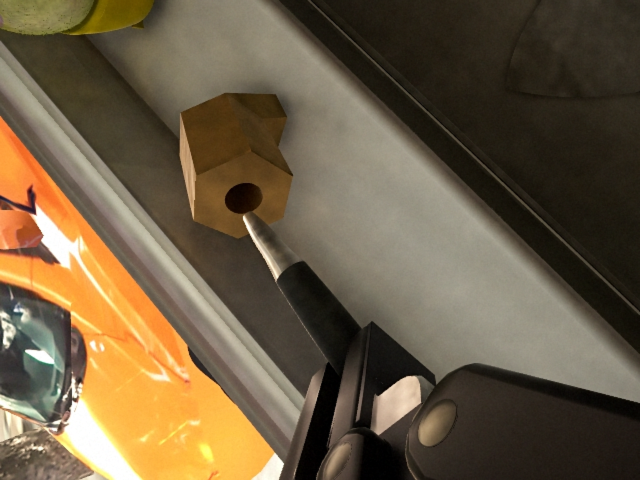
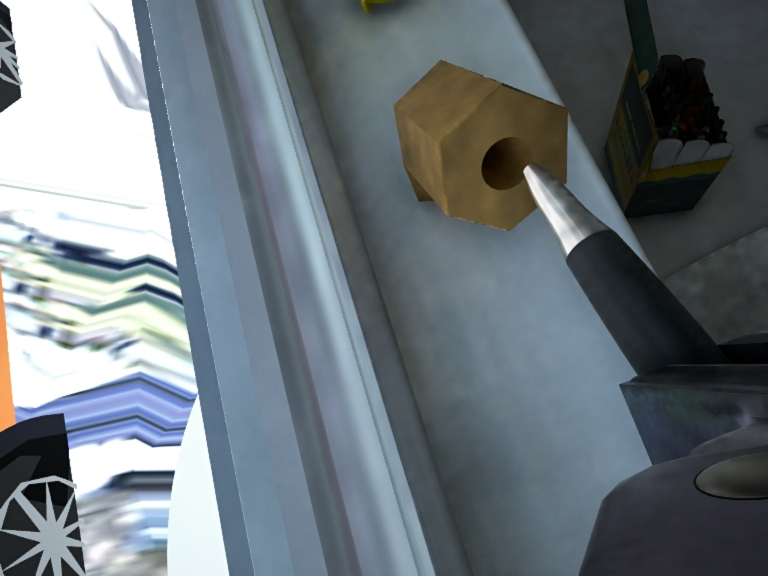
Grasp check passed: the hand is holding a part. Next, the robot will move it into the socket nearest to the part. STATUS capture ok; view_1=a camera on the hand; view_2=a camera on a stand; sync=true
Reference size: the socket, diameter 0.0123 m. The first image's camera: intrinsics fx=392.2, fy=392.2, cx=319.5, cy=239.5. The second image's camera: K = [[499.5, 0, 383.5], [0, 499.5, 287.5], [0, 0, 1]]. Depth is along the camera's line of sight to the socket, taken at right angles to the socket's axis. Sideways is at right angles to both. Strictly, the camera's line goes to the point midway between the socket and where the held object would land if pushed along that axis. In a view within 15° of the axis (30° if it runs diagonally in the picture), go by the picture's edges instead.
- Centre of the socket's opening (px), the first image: [244, 198]
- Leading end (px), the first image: [247, 214]
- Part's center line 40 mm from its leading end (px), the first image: [326, 319]
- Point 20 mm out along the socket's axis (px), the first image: [259, 239]
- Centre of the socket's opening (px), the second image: [506, 164]
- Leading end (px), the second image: [530, 169]
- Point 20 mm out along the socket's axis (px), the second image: [550, 194]
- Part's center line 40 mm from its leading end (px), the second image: [645, 320]
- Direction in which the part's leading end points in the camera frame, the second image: [-0.31, -0.76, 0.57]
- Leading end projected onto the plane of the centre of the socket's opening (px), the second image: [508, 155]
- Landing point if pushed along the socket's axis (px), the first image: [240, 194]

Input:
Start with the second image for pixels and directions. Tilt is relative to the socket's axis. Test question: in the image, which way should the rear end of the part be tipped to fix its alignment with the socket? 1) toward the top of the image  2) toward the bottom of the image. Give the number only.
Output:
1

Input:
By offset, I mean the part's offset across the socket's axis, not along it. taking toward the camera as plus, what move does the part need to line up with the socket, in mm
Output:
-0.9 mm

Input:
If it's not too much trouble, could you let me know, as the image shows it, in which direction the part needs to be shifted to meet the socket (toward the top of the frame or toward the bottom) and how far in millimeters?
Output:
Toward the bottom of the frame, 1.9 mm

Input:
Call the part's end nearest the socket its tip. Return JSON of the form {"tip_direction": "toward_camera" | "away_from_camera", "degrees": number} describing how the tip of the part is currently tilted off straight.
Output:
{"tip_direction": "toward_camera", "degrees": 17}

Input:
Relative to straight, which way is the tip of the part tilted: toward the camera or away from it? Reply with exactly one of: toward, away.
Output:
toward
